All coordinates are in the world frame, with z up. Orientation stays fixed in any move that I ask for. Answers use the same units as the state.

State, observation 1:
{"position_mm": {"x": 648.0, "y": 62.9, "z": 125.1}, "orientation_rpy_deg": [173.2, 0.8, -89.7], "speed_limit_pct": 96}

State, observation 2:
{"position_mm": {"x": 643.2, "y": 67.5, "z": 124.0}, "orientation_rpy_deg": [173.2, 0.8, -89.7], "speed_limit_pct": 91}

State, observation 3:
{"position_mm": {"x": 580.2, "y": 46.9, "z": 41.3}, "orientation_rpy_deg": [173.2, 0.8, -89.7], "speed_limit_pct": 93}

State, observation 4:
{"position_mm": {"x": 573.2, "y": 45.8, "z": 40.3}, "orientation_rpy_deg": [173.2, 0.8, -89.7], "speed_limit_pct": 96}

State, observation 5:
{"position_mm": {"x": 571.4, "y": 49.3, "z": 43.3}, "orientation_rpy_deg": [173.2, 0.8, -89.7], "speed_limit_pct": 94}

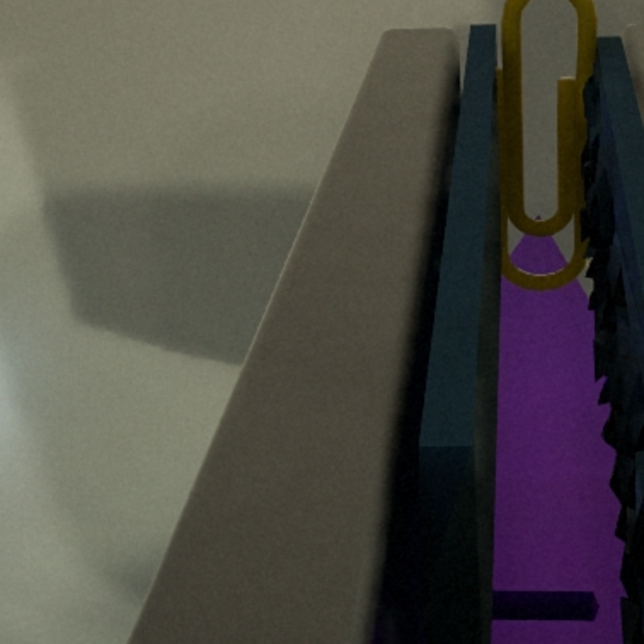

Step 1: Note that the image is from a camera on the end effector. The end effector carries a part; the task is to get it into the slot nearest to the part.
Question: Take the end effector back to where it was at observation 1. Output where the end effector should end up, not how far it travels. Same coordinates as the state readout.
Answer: {"x": 648.0, "y": 62.9, "z": 125.1}
